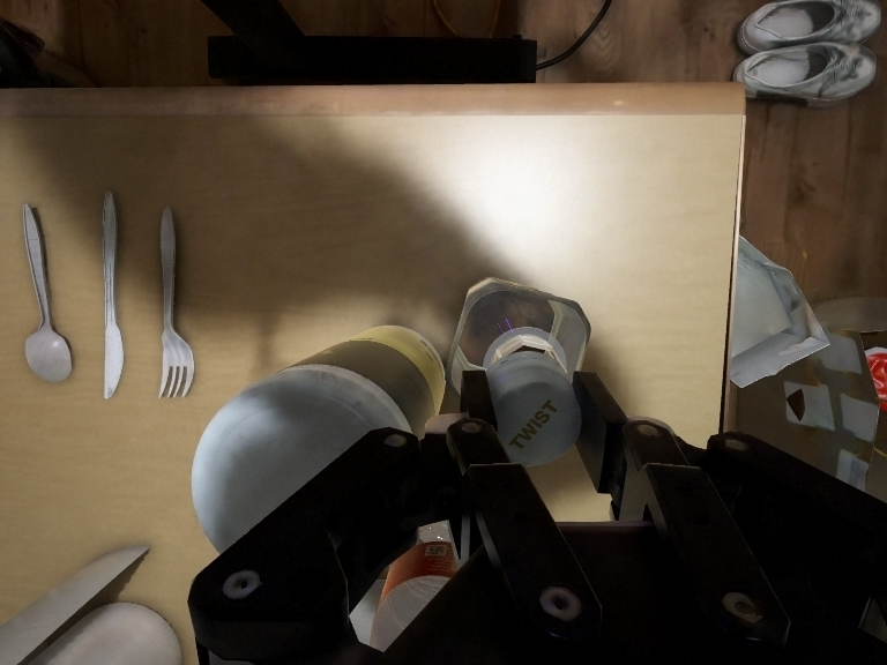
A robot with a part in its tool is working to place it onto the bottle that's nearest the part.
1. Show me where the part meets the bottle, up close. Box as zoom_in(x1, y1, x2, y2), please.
zoom_in(420, 290, 610, 480)
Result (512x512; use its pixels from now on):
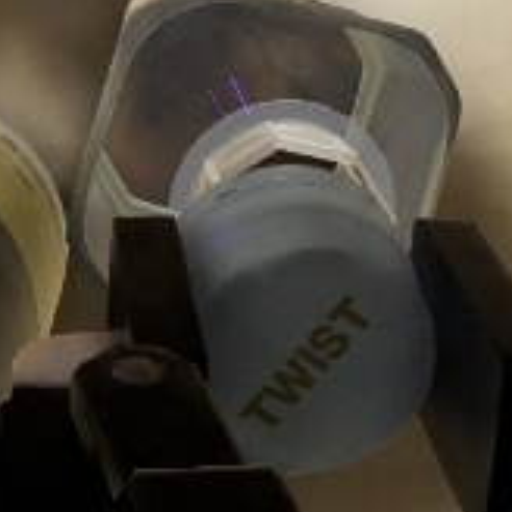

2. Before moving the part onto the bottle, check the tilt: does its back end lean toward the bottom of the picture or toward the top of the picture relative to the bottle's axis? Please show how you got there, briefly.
Leading end at (277, 279)
20 mm back along its center line: (305, 357)
If it were straight, that would be at (292, 319)
The difference has a component of 39.0 px toward the bottom of the picture
At about 8.66 px/mm, that's 39.0 / 8.66 = 4.5 mm
Its back end leans asin(4.5 / 20) = 13° that way, so its leading end points toward the top of the picture
So: down

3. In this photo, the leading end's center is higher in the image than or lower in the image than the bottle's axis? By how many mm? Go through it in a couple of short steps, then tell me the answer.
Leading end at (277, 279), bottle at (294, 237)
Gap along the axis ≈ 5.9 mm
Pushed straight on, it lands at (273, 268)
Its miss has a component of 31.4 px toward the bottom of the picture
Scale that way ≈ 7.54 px/mm
Offset = 31.4 / 7.54 = 4.2 mm
So: lower, 4.2 mm
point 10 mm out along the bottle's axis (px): (301, 253)
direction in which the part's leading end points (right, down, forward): [-0.02, -0.33, 0.94]
